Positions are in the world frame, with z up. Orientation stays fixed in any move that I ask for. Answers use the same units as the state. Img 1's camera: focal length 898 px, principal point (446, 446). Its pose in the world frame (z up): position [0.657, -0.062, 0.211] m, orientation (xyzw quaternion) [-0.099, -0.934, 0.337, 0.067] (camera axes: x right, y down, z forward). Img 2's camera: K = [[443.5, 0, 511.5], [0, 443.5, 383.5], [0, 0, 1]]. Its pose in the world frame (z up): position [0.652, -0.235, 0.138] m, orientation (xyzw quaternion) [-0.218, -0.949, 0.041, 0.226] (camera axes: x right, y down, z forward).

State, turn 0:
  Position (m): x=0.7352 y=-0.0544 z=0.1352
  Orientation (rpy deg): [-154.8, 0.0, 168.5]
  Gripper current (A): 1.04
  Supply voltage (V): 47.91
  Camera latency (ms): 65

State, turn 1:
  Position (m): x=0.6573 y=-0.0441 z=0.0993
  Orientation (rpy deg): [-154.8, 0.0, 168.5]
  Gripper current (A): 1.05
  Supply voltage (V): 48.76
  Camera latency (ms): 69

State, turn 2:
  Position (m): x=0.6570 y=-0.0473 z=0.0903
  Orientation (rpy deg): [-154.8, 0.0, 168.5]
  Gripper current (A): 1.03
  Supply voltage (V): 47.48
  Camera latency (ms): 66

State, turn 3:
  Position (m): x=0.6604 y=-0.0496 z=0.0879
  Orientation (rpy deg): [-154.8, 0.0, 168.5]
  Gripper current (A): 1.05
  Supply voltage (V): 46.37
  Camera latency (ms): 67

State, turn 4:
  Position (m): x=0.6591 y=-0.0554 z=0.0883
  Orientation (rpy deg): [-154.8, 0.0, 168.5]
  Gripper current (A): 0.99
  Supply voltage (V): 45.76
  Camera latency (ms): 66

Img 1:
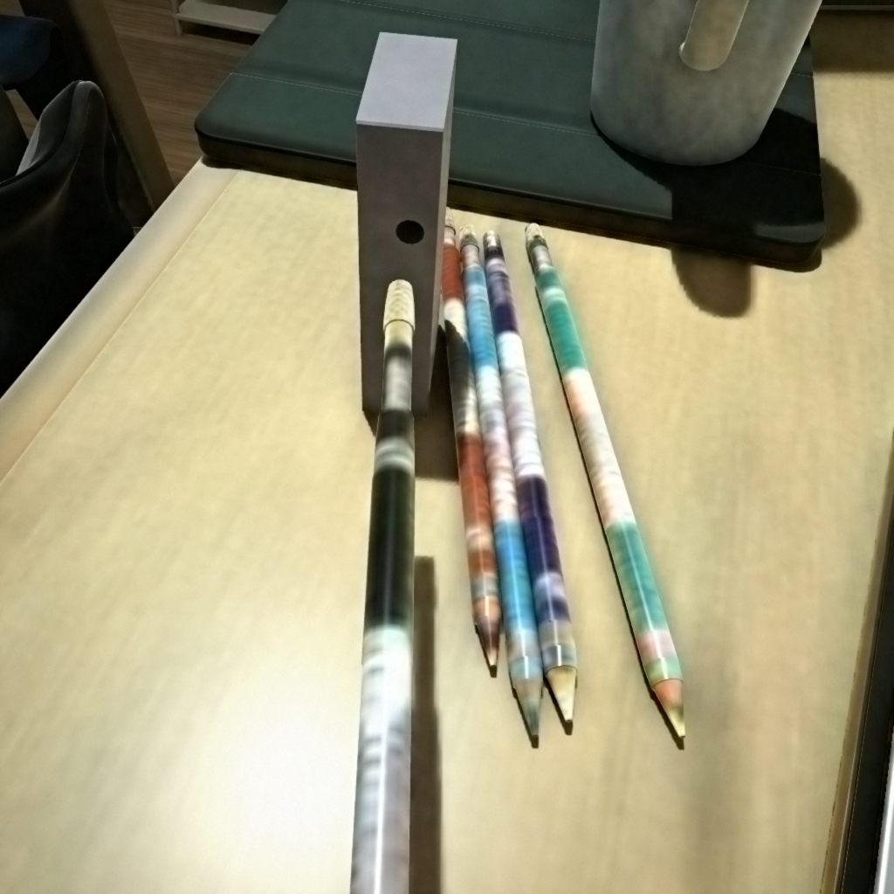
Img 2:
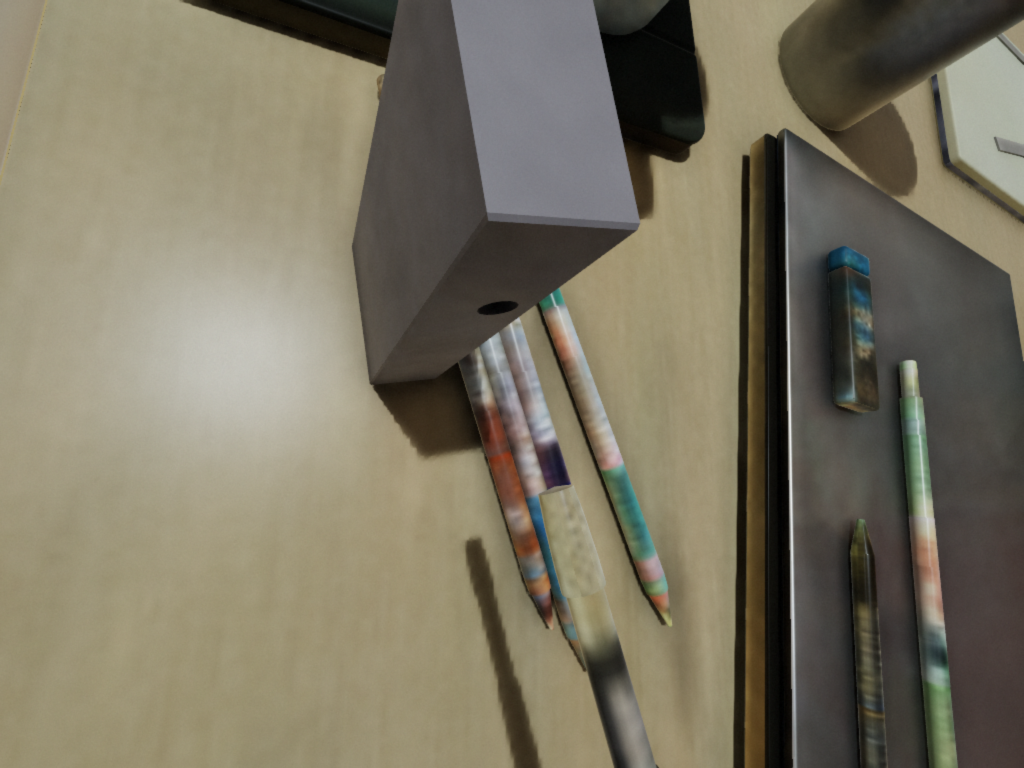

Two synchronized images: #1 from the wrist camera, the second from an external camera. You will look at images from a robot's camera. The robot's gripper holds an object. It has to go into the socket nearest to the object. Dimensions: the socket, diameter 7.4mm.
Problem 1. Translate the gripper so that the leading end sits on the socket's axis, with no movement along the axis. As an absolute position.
x=0.6600 y=-0.0557 z=0.0808
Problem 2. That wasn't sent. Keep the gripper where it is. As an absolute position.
x=0.6591 y=-0.0554 z=0.0883
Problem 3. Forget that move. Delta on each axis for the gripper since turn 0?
x=-0.0761 y=-0.0010 z=-0.0469
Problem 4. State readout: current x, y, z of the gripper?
x=0.6591 y=-0.0554 z=0.0883
